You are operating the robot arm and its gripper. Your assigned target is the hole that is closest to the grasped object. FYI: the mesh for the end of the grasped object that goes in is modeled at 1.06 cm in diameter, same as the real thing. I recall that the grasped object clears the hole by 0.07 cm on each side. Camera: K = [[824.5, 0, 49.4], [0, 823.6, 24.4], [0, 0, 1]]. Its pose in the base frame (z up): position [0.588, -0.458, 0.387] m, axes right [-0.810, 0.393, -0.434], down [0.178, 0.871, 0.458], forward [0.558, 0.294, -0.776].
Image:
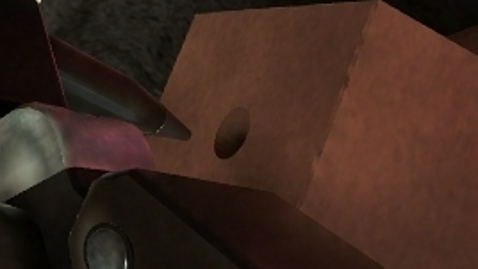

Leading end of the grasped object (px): [187, 135]
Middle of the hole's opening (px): [231, 132]
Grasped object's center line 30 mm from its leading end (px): [73, 81]
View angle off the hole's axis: 60°
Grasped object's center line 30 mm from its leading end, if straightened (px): [51, 70]
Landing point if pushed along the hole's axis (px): [253, 166]

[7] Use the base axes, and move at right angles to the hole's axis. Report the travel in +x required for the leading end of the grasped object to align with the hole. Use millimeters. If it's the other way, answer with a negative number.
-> 7.3

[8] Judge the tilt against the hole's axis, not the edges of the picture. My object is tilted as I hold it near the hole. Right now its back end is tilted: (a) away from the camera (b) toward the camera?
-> b

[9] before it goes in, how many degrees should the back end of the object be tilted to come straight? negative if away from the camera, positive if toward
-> -18°

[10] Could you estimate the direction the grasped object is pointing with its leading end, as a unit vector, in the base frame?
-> [-0.22, 0.79, -0.58]

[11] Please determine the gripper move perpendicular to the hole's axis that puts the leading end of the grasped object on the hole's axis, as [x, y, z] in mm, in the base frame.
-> [7.3, -1.2, -11.5]

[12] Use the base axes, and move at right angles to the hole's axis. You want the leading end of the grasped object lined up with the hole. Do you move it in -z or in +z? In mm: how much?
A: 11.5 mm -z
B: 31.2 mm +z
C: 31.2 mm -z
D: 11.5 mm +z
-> A

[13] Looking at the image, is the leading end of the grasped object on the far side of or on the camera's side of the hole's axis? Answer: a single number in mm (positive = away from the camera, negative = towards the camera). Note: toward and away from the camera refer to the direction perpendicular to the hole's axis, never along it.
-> -12.9

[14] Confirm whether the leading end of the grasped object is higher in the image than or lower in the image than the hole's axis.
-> Lower

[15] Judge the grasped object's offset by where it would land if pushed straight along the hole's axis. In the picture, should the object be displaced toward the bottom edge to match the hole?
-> No

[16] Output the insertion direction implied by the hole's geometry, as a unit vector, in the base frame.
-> [-0.47, 0.79, -0.39]
